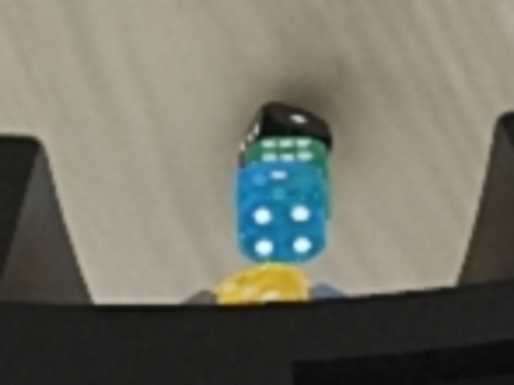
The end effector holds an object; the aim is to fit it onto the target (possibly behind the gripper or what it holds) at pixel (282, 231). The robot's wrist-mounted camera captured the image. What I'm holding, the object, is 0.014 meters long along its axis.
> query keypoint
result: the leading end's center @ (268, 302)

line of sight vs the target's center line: 29°
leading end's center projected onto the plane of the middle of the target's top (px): (264, 252)
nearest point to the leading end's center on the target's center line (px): (287, 279)
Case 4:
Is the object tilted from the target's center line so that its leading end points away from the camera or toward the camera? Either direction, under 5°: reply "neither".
neither
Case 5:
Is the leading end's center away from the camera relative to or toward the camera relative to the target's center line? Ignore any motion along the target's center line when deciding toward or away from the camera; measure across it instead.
away
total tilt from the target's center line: 1°
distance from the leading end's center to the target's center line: 4.9 mm
